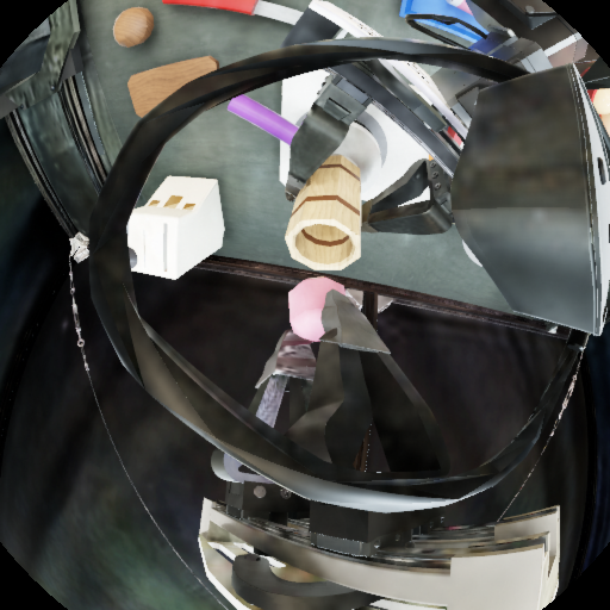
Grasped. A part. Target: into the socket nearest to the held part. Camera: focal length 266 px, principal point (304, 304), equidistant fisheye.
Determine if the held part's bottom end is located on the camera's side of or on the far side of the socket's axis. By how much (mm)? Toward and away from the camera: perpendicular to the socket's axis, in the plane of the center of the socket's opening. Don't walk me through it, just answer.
camera's side, 0.4 mm

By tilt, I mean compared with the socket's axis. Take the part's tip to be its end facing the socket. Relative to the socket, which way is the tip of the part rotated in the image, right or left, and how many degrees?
Left, 13.0 degrees

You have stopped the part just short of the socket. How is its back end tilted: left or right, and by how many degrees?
Right, 13.0°

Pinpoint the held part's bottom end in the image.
(316, 288)

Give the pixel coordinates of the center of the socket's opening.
(323, 247)

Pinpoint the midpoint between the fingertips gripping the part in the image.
(320, 313)

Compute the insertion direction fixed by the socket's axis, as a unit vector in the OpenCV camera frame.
[0.16, -0.85, 0.51]

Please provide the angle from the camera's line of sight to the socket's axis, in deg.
46.7°

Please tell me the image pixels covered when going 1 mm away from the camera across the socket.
1.2

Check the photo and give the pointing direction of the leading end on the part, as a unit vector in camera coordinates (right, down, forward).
[-0.07, -0.83, 0.55]

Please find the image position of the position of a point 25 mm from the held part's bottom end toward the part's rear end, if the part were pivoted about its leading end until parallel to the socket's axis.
(308, 332)

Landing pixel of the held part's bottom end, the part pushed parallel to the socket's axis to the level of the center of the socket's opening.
(322, 247)
